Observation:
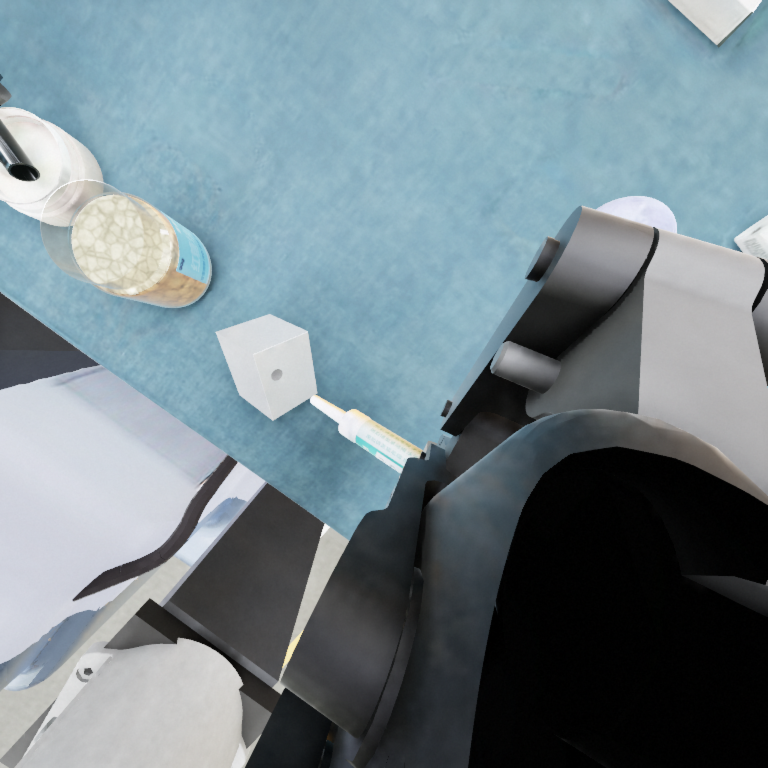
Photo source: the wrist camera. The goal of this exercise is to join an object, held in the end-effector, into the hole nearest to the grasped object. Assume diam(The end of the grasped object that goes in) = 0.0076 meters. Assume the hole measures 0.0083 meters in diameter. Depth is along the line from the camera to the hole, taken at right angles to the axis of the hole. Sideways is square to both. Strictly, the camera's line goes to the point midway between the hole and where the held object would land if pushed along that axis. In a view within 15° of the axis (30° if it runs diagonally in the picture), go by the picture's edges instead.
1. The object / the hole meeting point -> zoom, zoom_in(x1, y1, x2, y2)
zoom_in(250, 340, 370, 460)
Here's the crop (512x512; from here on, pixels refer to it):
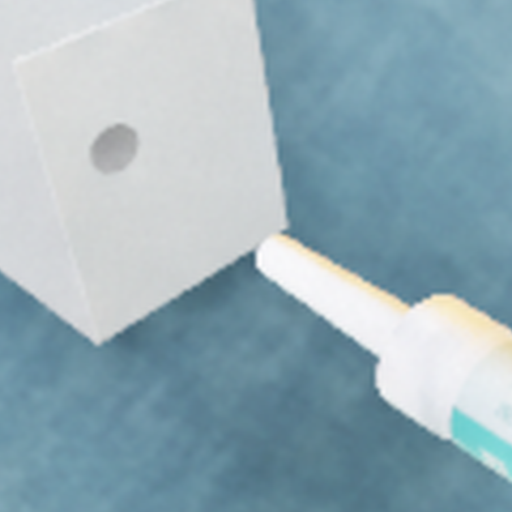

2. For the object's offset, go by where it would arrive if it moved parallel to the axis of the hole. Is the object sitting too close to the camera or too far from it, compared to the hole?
Too far

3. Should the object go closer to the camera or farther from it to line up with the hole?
Closer

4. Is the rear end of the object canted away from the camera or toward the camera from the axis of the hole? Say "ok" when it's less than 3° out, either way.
ok
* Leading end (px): (272, 253)
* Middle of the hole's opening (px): (115, 149)
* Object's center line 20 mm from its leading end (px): (367, 314)
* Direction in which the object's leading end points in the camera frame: [-0.78, -0.39, 0.50]
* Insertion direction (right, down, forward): [-0.79, -0.39, 0.48]
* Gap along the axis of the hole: 31.9 mm
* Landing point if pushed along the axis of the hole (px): (139, 169)
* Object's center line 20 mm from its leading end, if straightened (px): (369, 314)
